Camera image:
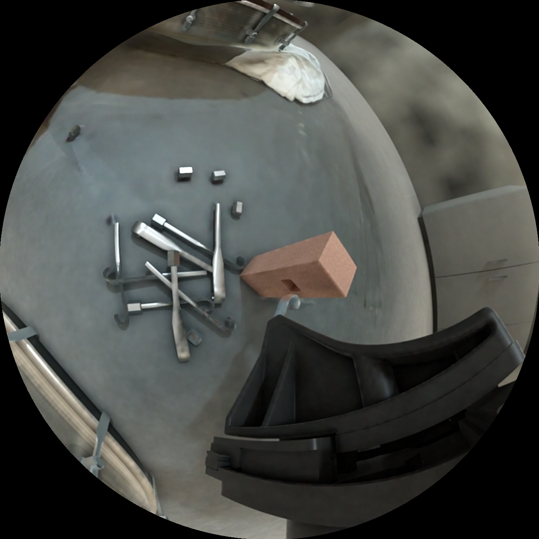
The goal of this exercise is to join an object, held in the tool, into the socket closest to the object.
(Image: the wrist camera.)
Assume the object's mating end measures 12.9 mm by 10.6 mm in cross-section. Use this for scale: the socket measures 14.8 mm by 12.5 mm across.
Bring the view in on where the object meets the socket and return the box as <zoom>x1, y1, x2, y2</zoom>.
<zoom>240, 230, 340, 330</zoom>
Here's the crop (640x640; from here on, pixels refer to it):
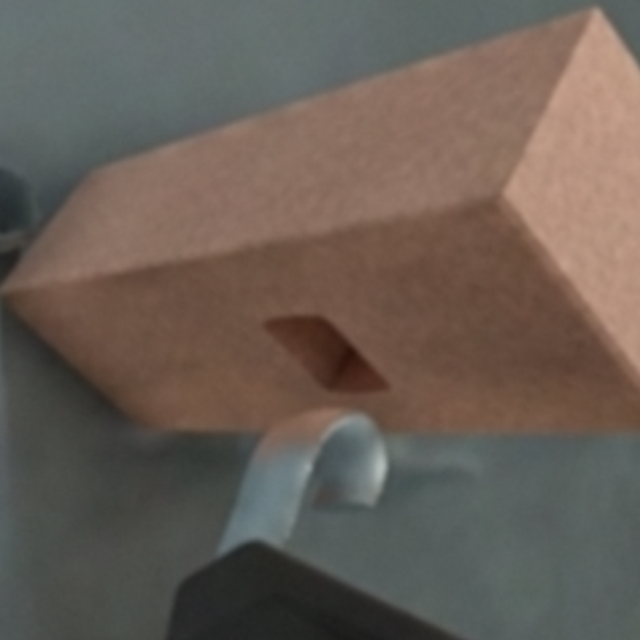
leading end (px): x=340, y=416
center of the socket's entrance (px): x=326, y=355
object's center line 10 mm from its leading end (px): x=312, y=490
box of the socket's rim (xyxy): [256, 312, 397, 394]
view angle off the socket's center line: 64.1 degrees
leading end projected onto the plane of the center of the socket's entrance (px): x=364, y=374
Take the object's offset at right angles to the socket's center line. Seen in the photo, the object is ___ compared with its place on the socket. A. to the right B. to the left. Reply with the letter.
A
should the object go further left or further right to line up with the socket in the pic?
further left
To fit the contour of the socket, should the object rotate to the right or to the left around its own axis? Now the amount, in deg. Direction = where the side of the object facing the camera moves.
1.2 degrees right
